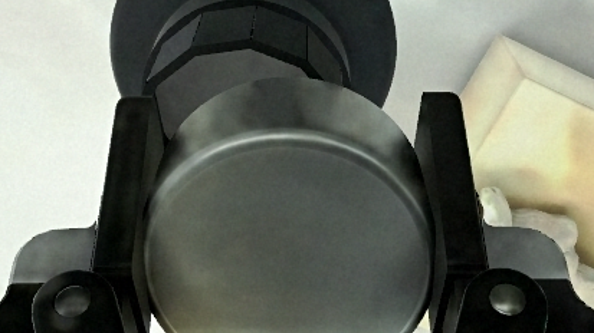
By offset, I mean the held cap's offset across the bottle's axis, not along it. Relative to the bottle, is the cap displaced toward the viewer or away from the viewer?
Away from the viewer
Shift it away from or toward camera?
Toward
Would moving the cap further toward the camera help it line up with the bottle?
Yes
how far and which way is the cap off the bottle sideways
10.3 mm right
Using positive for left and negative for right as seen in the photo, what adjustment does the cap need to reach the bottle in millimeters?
+10.3 mm
